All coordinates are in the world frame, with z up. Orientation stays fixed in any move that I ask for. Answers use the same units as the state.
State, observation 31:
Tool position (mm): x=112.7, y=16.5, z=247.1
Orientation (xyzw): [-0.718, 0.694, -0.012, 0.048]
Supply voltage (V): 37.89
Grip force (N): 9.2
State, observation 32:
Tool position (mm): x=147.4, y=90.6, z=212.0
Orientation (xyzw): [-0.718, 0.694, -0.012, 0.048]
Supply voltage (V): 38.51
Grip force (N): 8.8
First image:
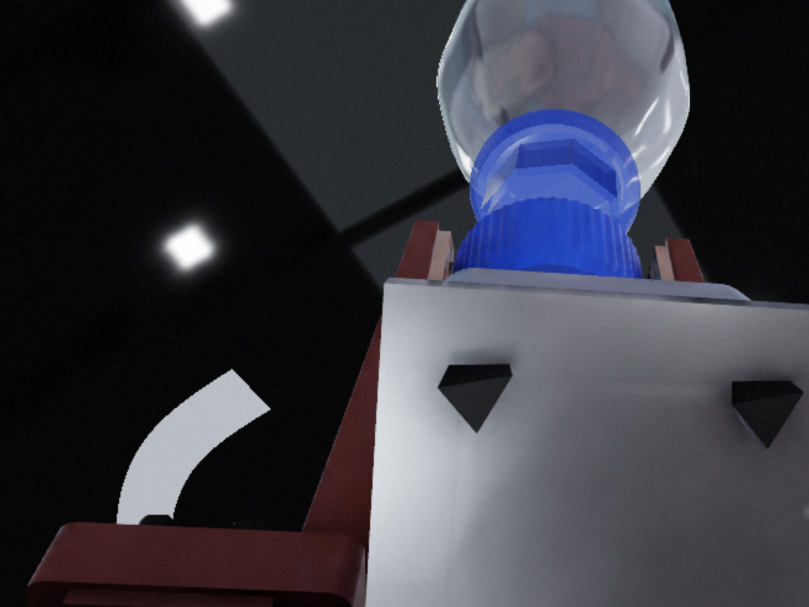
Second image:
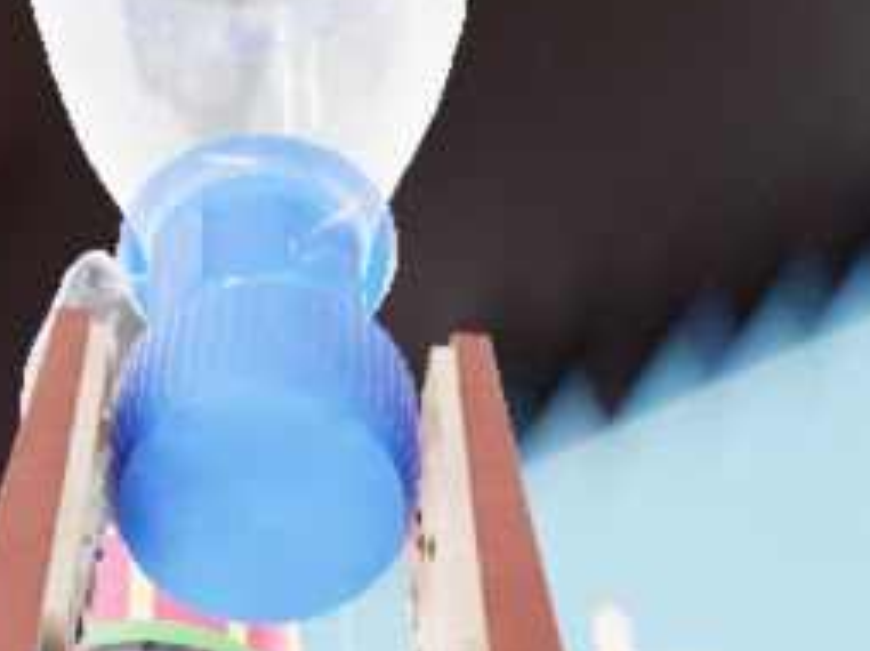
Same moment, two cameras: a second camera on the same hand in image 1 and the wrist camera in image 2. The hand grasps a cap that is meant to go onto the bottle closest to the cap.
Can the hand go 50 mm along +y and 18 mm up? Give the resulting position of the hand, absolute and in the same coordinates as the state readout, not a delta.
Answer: x=147.4, y=140.6, z=230.0
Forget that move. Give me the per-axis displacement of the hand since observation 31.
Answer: x=34.7, y=74.1, z=-35.1
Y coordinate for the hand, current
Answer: 90.6 mm
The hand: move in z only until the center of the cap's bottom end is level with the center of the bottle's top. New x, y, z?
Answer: x=147.4, y=90.6, z=200.0
